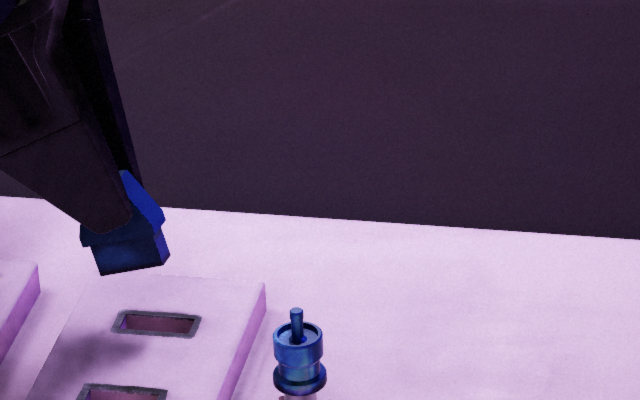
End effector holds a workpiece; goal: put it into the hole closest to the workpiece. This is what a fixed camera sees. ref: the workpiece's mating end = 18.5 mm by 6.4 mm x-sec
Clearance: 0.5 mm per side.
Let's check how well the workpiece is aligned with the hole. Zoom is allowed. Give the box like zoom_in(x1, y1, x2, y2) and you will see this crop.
zoom_in(40, 170, 250, 380)
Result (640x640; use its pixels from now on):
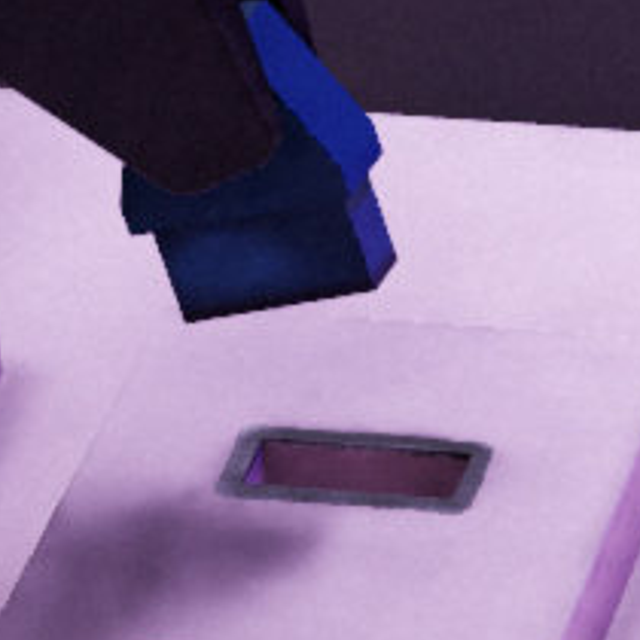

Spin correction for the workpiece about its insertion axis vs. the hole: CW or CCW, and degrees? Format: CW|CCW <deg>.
CCW 2.5

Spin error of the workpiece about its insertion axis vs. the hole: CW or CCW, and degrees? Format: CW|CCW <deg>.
CW 2.5

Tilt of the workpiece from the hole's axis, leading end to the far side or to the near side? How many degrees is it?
10.7° to the near side

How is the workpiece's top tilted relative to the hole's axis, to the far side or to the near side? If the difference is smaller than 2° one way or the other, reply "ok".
far side

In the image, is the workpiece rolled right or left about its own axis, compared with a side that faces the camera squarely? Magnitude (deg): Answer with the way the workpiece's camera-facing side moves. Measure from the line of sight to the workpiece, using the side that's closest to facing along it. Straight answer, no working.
26.6° left

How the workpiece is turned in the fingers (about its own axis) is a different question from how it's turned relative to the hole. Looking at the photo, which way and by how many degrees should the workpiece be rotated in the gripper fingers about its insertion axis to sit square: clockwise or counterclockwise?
counterclockwise, 5.8°

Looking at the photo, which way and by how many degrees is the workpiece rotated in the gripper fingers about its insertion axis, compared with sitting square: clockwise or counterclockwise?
clockwise, 5.8°

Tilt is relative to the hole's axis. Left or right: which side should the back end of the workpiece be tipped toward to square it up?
Right

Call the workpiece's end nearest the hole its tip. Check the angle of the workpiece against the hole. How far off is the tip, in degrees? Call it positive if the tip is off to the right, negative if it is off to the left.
+13.5°

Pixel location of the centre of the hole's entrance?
(356, 468)

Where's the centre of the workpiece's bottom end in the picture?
(291, 291)

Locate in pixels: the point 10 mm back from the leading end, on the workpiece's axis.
(255, 189)

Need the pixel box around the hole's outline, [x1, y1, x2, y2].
[239, 436, 474, 499]

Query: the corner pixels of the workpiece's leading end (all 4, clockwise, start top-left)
(209, 291), (398, 258), (375, 291), (184, 324)

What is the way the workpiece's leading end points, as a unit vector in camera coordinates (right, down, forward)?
[0.29, 0.89, 0.34]

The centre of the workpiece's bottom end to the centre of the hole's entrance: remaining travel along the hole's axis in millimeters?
19 mm

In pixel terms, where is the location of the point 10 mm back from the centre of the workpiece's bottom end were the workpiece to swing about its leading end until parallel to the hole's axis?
(282, 192)

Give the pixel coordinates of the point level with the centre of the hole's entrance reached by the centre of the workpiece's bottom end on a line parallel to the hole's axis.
(307, 469)
